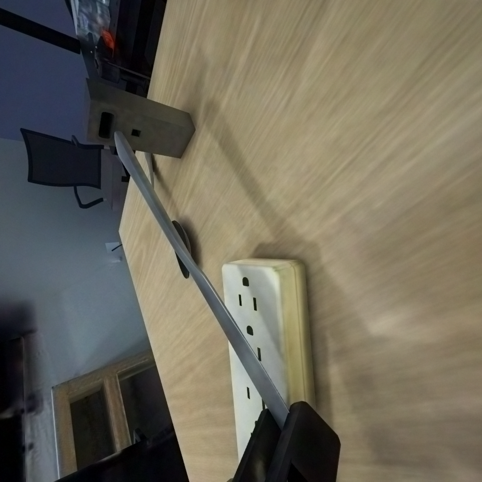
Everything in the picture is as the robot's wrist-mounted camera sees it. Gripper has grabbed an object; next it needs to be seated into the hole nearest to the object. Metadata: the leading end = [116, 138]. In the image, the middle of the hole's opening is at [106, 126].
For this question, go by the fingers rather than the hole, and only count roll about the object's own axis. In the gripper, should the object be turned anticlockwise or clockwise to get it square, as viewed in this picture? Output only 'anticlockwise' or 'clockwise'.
clockwise
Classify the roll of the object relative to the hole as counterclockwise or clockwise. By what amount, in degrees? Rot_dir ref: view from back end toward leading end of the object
counterclockwise, 13°
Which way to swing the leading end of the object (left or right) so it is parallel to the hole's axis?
right
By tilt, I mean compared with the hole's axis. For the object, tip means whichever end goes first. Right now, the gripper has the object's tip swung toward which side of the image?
Left
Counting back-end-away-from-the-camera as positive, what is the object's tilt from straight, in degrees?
-7 degrees
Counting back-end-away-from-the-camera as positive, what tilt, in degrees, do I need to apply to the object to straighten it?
7 degrees
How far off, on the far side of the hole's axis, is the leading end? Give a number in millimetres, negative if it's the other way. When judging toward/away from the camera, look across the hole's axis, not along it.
-4.3
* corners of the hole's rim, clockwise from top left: [101, 110], [115, 114], [110, 139], [98, 136]
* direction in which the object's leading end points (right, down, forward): [-0.54, -0.78, 0.32]
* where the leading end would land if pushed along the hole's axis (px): [112, 121]
